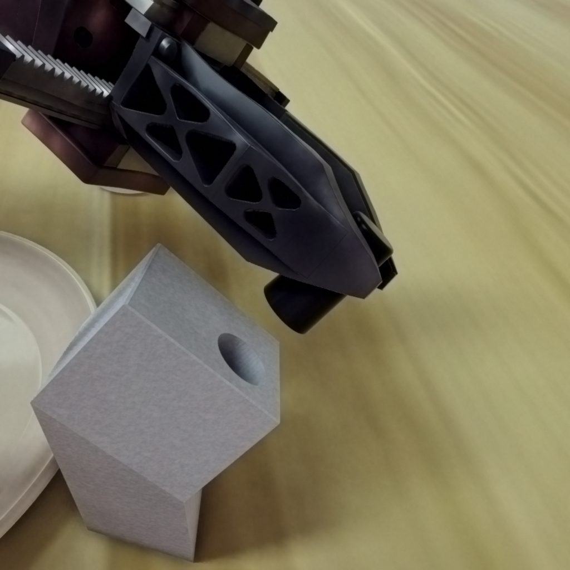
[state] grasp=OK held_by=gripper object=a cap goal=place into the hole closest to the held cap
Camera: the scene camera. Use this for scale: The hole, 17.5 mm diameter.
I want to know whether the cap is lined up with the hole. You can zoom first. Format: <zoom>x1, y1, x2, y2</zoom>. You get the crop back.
<zoom>170, 150, 440, 420</zoom>
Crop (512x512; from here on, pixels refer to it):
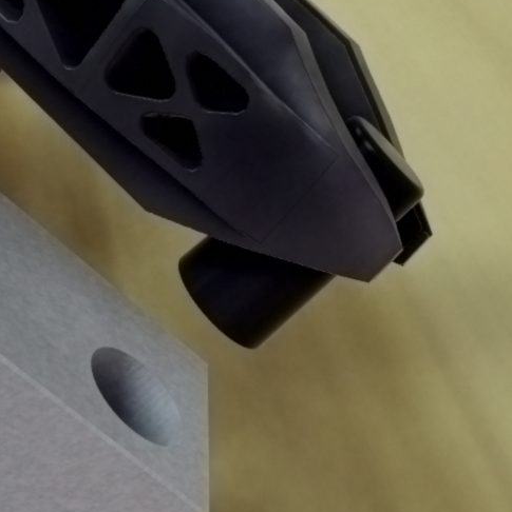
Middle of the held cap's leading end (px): (219, 302)
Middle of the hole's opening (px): (138, 395)
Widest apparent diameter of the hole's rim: 124 px
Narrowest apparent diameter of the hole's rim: 54 px
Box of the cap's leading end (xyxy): [176, 256, 260, 350]
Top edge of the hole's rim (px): (96, 349)
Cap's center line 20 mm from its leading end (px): (329, 207)
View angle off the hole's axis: 64°
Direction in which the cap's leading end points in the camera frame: [-0.71, 0.63, 0.30]

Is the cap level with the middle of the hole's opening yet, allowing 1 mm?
No
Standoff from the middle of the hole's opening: 18.3 mm
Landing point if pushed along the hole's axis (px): (129, 385)
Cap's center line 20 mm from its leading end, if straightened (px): (327, 204)
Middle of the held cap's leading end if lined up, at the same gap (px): (229, 313)

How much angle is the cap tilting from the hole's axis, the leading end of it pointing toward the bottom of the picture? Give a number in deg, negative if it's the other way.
-1

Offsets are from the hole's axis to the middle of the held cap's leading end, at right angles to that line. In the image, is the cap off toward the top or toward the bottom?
Top

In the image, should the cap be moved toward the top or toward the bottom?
Bottom
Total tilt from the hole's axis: 1°
